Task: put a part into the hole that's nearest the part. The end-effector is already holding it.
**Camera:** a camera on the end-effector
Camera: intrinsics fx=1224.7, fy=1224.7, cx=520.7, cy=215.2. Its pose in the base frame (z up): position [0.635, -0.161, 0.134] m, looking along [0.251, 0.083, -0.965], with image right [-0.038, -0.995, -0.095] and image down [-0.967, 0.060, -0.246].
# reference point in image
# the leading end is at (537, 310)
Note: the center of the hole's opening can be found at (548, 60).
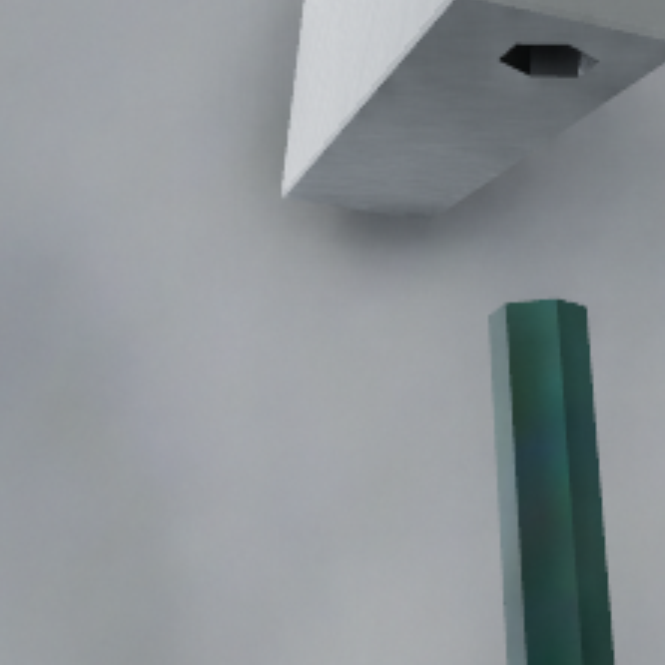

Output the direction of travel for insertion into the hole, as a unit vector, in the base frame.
[0.99, -0.11, 0.00]

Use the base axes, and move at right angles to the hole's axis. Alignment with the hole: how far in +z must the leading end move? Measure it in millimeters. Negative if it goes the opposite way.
0

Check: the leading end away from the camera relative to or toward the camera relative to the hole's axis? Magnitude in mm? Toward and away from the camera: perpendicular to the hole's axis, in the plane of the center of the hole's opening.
0 mm

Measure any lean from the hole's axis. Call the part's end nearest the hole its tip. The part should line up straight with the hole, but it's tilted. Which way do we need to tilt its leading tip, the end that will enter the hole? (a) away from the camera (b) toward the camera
b

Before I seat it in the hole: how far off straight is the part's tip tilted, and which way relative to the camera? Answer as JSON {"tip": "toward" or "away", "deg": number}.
{"tip": "away", "deg": 4}

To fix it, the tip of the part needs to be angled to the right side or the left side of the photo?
It needs to be angled to the right side.

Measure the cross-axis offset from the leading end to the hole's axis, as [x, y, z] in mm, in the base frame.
[0.0, 0.4, 0.4]

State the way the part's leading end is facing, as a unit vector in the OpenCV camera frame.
[-0.06, -0.95, 0.31]

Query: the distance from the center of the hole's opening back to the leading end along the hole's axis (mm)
21 mm

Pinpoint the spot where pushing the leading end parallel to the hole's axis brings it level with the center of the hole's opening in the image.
(553, 62)

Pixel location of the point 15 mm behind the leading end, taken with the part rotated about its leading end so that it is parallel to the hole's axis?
(524, 501)
